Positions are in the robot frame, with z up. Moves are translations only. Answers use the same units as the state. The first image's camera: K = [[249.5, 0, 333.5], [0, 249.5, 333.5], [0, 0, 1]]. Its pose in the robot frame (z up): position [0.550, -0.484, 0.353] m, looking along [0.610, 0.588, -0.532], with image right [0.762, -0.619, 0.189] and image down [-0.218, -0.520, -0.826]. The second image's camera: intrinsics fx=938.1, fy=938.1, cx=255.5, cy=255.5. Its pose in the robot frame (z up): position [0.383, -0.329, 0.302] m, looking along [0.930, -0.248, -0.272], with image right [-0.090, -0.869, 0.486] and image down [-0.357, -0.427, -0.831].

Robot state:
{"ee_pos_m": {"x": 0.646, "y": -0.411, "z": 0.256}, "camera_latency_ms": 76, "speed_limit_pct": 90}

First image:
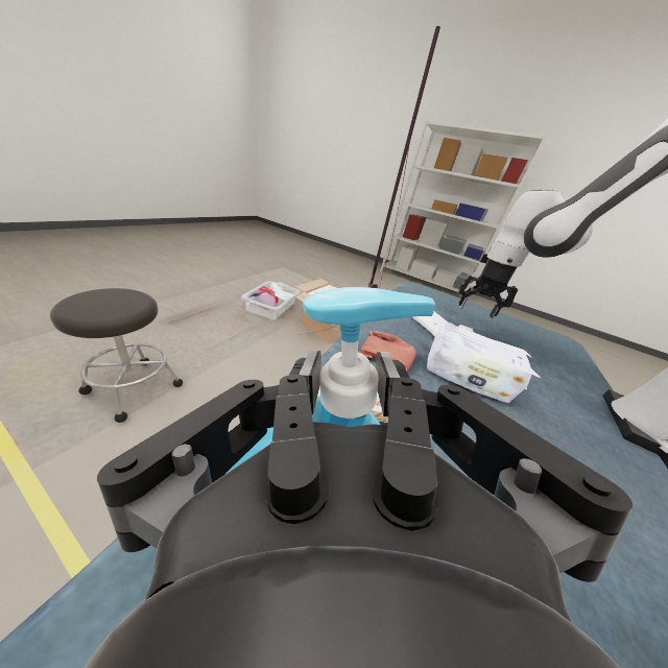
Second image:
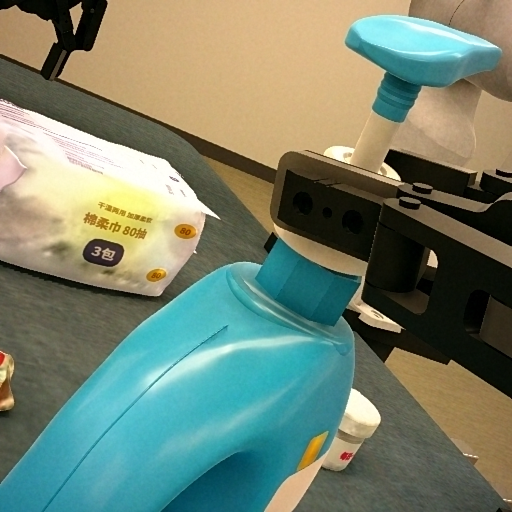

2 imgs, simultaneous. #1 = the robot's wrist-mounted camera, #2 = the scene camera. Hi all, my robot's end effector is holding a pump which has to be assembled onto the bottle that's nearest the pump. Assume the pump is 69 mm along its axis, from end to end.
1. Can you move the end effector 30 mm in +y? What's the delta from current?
{"x": 0.000, "y": 0.030, "z": 0.000}
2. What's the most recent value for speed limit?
90%
